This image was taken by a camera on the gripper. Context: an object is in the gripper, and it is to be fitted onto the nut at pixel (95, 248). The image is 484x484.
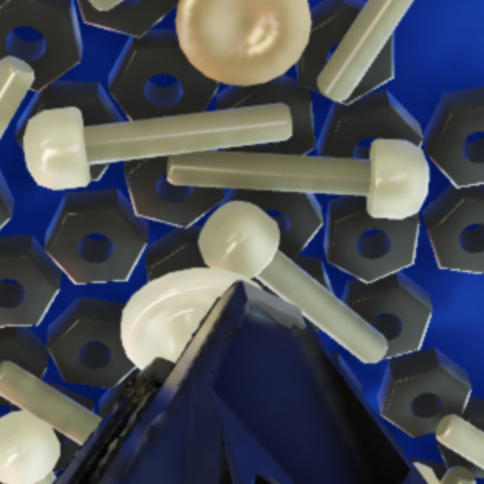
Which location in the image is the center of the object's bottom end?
(196, 318)
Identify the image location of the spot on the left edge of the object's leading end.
(120, 322)
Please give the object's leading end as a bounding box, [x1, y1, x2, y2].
[121, 268, 270, 365]
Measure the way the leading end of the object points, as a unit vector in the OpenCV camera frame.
[-0.14, -0.73, 0.67]
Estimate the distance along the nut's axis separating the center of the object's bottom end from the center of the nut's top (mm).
10.3 mm
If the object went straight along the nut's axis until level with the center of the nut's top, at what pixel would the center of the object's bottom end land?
(195, 246)
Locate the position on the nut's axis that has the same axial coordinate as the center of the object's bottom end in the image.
(89, 321)
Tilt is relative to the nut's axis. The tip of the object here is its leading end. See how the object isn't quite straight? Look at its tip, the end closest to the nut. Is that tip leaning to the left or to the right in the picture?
Left
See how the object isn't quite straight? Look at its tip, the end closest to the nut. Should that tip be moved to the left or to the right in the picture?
Right
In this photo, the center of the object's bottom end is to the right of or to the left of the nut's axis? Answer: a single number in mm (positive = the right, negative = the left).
+8.2
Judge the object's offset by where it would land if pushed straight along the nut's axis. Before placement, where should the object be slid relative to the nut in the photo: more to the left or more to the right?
It should be slid more to the left.
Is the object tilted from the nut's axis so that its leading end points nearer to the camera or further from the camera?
Nearer
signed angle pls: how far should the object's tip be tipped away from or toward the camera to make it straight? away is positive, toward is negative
+13.7°
